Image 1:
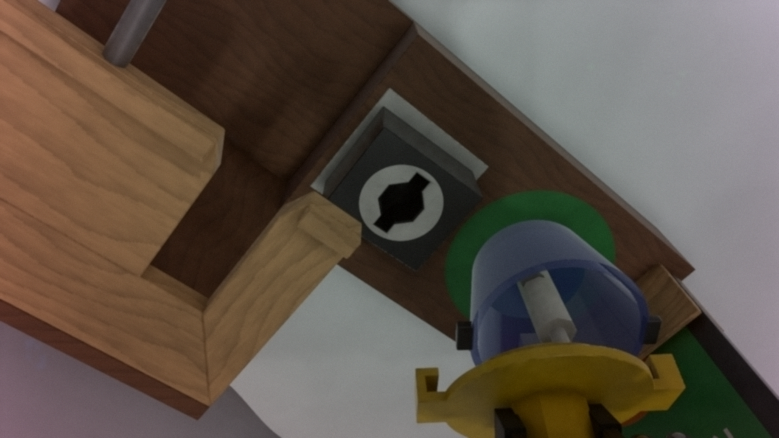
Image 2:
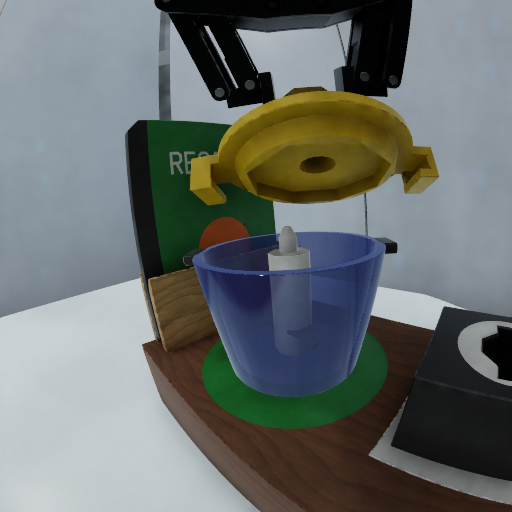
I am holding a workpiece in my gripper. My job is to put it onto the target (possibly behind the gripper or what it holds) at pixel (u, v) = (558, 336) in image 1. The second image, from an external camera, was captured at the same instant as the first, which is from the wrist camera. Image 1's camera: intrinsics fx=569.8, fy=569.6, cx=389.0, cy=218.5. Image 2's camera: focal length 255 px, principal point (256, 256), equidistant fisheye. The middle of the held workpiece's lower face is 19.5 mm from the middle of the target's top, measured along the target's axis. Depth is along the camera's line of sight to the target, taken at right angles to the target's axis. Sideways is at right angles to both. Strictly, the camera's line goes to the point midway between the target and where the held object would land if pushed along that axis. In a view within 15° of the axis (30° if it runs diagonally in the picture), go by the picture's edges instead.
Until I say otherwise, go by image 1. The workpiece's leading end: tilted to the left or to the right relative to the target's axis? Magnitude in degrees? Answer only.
right, 7.4°
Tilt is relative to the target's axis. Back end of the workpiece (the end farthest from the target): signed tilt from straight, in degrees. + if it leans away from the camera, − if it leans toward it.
19.3°
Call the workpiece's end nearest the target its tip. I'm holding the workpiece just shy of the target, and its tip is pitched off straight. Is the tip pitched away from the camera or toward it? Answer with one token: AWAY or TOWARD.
TOWARD
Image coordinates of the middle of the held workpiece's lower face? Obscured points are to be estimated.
(538, 372)
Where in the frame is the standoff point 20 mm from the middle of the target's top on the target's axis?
(574, 373)
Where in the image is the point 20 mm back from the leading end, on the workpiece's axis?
(551, 429)
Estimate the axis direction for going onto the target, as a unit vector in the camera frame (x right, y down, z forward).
[-0.02, -0.46, 0.89]
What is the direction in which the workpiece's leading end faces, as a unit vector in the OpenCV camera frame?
[-0.03, -0.74, 0.67]
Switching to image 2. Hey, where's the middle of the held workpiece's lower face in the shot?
(320, 187)
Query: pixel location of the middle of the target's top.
(289, 245)
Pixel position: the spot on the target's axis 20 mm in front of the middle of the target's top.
(284, 188)
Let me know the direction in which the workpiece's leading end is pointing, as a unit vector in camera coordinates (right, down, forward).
[0.04, 0.99, -0.14]
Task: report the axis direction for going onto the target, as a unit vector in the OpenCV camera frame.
[0.10, 0.97, 0.22]
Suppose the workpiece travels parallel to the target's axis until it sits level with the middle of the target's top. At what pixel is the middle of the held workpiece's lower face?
(324, 243)
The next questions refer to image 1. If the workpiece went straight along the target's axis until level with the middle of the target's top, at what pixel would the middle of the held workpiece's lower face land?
(525, 336)
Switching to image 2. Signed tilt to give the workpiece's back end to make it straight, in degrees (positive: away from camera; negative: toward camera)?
-20.6°
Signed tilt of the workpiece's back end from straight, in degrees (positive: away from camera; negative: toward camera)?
+20.6°
